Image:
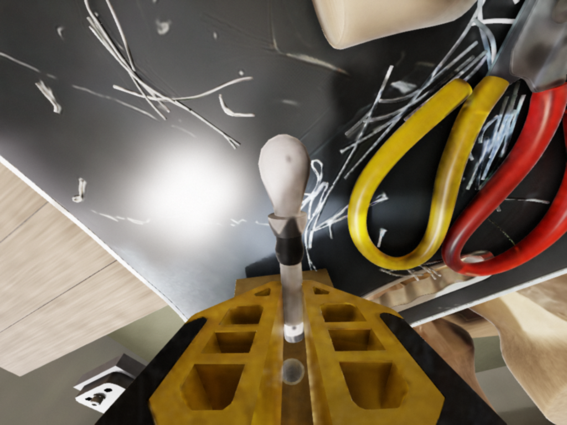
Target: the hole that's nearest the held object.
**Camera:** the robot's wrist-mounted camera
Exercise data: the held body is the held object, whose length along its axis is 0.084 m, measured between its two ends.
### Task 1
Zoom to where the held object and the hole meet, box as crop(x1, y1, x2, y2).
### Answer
crop(230, 285, 370, 425)
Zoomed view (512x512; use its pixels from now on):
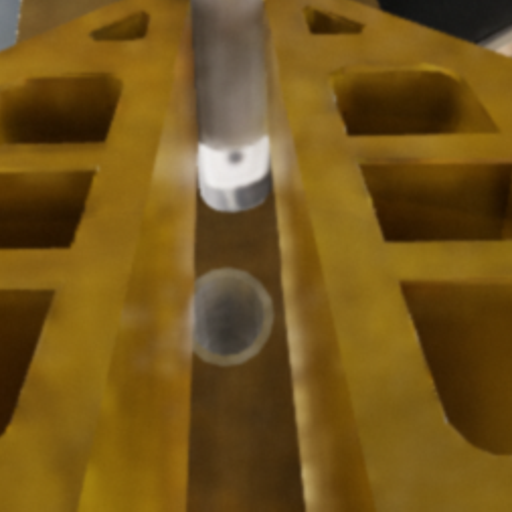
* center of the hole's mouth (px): [226, 314]
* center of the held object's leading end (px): [236, 197]
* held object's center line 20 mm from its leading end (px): [230, 56]
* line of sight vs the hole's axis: 26 degrees
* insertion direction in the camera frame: [0.06, 0.88, 0.46]
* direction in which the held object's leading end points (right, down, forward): [0.05, 0.96, 0.28]
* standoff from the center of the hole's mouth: 19 mm
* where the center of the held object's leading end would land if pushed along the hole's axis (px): [243, 289]
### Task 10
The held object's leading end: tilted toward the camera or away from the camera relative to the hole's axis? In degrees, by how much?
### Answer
toward, 11 degrees
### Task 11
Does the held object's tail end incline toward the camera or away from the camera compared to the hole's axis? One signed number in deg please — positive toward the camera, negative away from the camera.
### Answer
-11
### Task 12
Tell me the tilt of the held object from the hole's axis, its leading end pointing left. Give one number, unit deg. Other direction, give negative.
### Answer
1
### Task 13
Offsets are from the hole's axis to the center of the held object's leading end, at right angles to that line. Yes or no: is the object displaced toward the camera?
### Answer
No
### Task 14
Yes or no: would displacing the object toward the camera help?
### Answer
Yes
